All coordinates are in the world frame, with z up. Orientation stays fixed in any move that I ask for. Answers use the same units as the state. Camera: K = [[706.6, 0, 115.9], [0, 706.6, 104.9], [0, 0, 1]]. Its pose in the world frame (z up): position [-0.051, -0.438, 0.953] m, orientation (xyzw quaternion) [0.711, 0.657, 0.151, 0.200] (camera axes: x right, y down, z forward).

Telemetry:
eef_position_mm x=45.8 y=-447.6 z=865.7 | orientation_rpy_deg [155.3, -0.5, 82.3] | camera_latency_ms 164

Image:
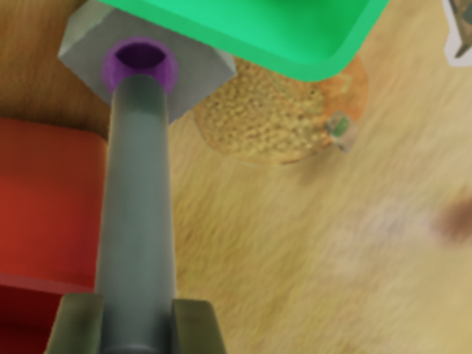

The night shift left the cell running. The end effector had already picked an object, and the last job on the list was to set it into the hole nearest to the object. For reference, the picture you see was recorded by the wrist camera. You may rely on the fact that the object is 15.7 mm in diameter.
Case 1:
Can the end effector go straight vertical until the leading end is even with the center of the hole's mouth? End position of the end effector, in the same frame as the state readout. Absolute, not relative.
x=45.8 y=-447.6 z=857.5
